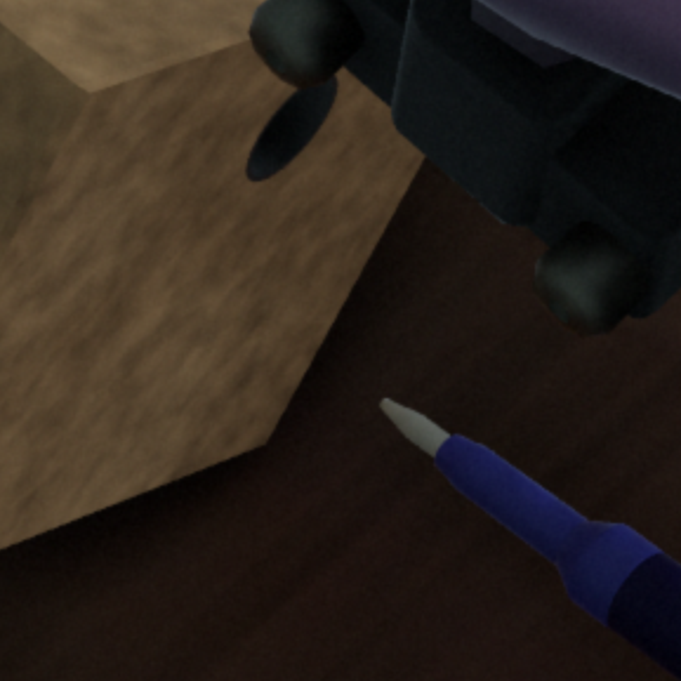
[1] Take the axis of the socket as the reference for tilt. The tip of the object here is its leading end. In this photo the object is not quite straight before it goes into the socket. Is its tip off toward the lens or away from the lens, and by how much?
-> Away from the lens, 7°
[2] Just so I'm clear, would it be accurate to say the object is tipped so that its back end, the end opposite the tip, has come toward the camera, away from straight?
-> Yes
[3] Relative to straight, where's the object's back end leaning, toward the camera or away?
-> It's leaning toward the camera.
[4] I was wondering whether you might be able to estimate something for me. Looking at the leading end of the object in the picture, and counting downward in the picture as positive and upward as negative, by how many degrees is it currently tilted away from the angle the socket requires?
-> +3°
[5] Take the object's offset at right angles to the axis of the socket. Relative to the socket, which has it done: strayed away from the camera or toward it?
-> toward
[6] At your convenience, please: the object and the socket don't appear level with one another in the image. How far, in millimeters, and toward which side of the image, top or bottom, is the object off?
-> Toward the bottom, 9.1 mm
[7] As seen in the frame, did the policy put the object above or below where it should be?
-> Below
